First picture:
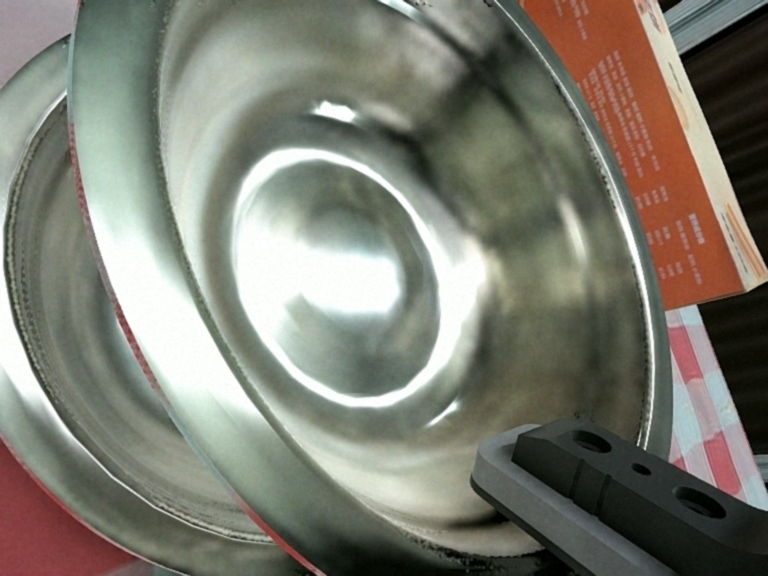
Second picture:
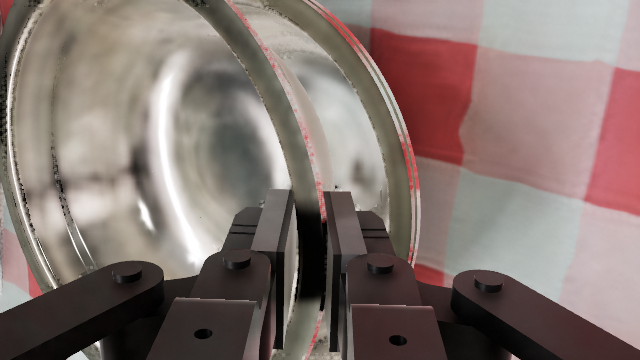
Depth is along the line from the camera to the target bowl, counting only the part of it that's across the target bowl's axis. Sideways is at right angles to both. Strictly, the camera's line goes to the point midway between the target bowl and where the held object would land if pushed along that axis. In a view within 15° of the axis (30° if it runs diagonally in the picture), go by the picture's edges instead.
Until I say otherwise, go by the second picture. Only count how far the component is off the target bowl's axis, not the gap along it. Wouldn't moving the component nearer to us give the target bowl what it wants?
No

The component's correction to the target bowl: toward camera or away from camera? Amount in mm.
Away from camera, 5.9 mm.

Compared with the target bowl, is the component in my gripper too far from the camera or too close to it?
It's too close to the camera.

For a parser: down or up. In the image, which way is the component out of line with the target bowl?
up

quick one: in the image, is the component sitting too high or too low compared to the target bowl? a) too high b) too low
a
